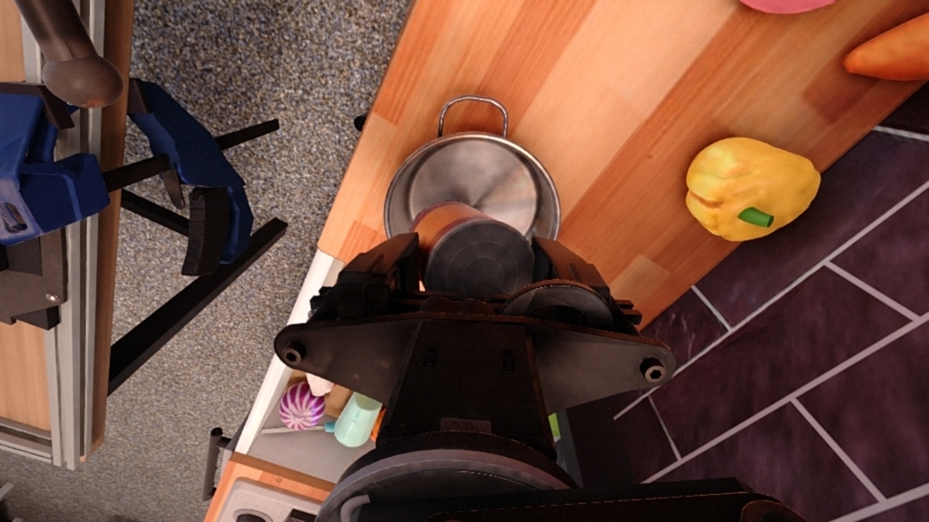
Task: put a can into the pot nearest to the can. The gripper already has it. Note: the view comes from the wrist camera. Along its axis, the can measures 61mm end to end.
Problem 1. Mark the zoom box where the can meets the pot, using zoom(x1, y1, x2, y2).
zoom(330, 60, 690, 420)
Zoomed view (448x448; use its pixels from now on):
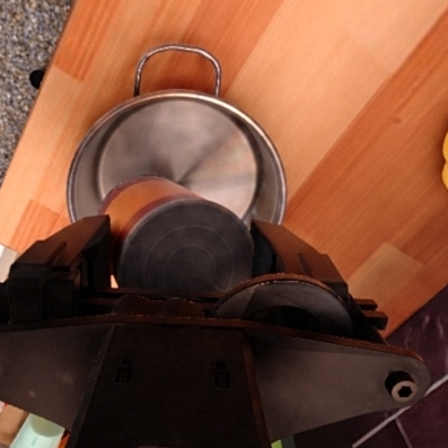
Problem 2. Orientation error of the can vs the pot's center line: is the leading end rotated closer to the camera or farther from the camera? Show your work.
Leading end at (146, 225)
50 mm back along its center line: (179, 260)
If it were straight, that would be at (133, 295)
The difference has a component of 33.6 px closer to the camera
At about 2.48 px/mm, that's 33.6 / 2.48 = 13.5 mm
Its tail end leans asin(13.5 / 50) = 16° that way, so its leading end points farther from the camera
=> Farther
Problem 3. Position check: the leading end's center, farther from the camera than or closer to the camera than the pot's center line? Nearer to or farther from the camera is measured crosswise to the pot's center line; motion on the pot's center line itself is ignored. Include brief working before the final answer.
Leading end at (146, 225), pot at (175, 206)
Gap along the axis ≈ 10.1 mm
Pushed straight in, it lands at (148, 215)
Its miss has a component of 12.4 px farther from the camera
Scale that way ≈ 2.01 px/mm
Offset = 12.4 / 2.01 = 6.2 mm
=> Farther
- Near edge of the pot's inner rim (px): (191, 99)
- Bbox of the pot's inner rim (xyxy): [73, 99, 280, 290]
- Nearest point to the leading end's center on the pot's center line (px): (175, 216)
